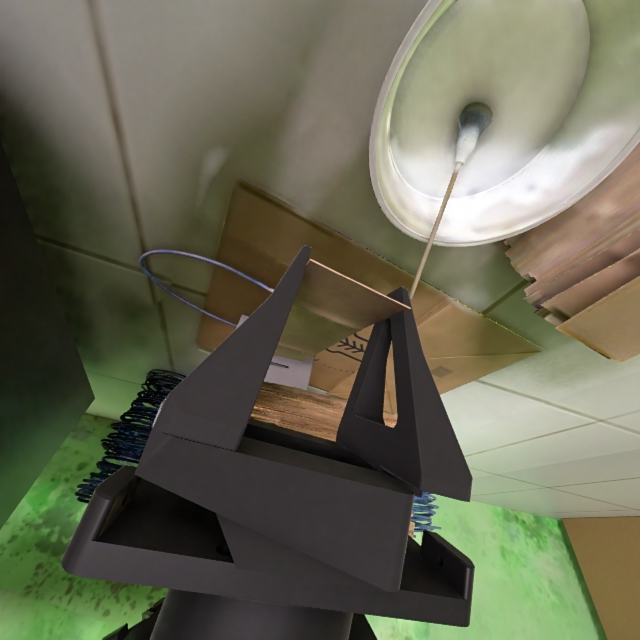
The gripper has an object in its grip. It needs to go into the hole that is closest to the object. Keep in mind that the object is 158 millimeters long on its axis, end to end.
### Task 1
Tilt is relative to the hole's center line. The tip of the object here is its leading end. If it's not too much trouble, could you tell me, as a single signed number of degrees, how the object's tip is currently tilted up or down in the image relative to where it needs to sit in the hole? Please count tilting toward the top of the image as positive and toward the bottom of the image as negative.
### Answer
-9°

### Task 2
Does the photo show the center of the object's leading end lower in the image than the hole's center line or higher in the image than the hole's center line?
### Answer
Higher

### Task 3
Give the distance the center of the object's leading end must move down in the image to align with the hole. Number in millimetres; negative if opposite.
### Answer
4.9

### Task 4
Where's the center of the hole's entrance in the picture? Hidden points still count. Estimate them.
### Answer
(265, 361)

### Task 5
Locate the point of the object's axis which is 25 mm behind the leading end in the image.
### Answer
(286, 350)

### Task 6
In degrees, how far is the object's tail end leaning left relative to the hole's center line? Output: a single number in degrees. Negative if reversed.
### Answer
0

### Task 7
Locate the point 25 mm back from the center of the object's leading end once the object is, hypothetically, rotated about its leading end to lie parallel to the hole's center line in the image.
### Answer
(286, 355)

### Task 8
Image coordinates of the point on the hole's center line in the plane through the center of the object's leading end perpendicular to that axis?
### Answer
(266, 361)

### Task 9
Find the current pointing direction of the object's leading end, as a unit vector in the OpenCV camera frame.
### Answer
[-0.34, 0.30, 0.89]

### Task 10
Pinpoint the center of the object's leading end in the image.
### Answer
(280, 356)

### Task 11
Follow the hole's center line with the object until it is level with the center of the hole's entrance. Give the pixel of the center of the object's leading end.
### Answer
(278, 356)

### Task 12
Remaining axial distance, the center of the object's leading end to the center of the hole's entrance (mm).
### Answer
Can't tell exactly when looking along the axis: about 2 to 28 mm. A side view would help.
